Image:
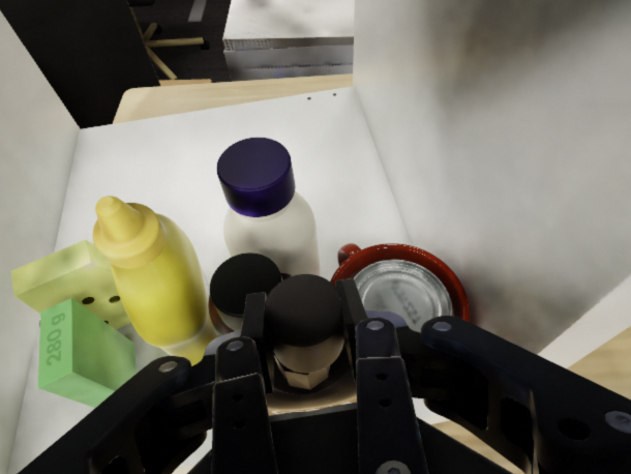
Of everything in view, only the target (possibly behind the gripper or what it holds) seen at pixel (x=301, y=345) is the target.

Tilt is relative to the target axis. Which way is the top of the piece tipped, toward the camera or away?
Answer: away

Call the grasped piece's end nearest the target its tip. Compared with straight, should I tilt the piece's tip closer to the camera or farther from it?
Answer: Farther from the camera.

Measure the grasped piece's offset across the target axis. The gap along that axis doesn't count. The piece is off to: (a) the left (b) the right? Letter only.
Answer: b
